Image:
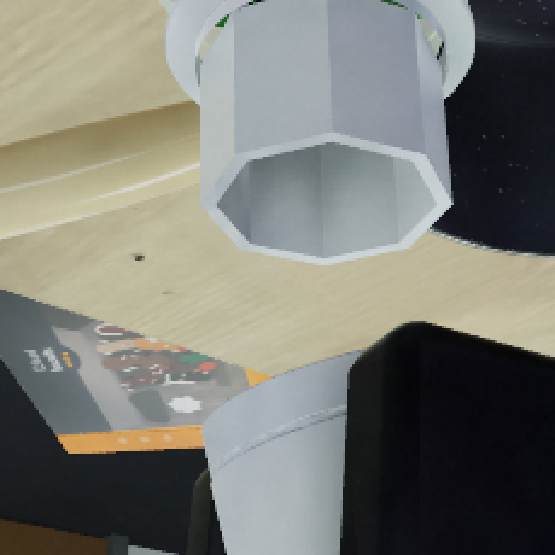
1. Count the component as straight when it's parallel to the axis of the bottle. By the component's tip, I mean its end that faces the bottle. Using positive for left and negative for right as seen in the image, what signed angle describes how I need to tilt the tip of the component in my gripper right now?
-11°

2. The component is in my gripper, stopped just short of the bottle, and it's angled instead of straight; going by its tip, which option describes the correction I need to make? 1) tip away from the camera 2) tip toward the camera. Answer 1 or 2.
1

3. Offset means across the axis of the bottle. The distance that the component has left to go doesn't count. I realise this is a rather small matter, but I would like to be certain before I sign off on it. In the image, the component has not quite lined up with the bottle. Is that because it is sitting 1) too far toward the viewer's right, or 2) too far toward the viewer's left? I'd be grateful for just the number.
1
